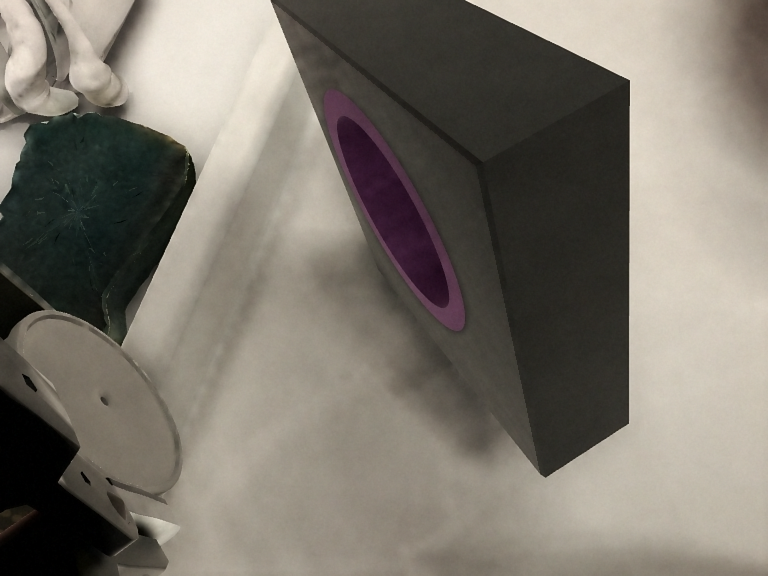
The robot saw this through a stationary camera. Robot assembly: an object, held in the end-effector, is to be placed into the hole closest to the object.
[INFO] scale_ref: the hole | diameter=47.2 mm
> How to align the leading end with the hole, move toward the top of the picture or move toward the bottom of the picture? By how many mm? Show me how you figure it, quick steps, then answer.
Leading end at [109, 397], hole at [390, 215]
Gap along the axis ≈ 70.8 mm
Pushed straight in, it lands at [399, 233]
Its miss has a component of 20.4 px toward the bottom of the picture
Scale that way ≈ 4.51 px/mm
Offset = 20.4 / 4.51 = 4.5 mm
=> 4.5 mm up

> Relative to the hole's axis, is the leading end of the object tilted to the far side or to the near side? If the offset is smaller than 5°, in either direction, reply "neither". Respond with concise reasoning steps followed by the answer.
If it were straight, the object would be seen about 106° from end-on
It's seen about 116° from end-on
Its rear end leans 116 - 106 = 10° to the far side, so its leading end points to the near side
=> near side

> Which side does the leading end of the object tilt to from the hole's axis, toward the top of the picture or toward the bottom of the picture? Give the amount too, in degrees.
7° up

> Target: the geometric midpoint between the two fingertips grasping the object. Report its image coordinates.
[82, 443]

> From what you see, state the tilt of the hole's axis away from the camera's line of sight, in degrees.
78
